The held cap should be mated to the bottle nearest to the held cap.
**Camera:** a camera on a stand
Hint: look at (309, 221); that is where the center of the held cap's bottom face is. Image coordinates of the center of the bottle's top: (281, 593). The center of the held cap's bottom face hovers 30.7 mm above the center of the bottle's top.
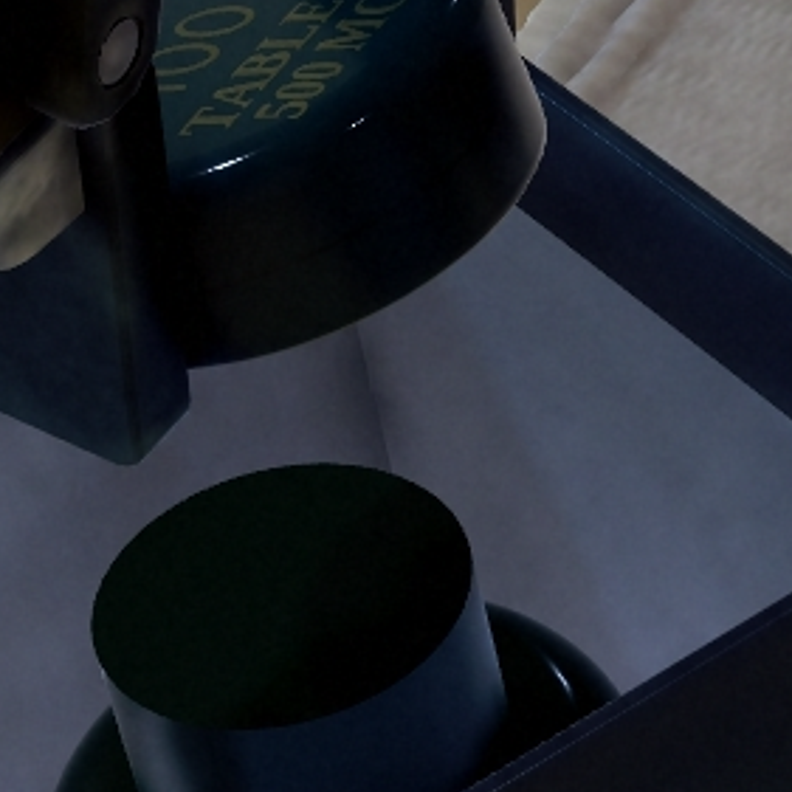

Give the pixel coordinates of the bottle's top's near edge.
(313, 721)
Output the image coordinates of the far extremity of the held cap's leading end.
(286, 113)
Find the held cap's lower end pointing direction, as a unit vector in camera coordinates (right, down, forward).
[0.39, 0.78, 0.48]
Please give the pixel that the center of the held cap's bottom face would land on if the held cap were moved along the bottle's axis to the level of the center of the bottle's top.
(385, 518)
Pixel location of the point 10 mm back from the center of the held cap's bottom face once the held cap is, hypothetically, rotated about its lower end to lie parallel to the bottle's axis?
(282, 117)
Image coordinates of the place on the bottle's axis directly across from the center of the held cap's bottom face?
(198, 296)
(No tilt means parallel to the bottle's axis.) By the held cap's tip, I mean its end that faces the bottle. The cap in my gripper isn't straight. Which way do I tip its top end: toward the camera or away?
Toward the camera.
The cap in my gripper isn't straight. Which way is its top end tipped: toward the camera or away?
Away from the camera.
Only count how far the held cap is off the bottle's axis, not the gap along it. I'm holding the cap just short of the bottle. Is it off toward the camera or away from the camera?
It's off away from the camera.
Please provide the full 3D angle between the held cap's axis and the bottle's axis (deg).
15 degrees
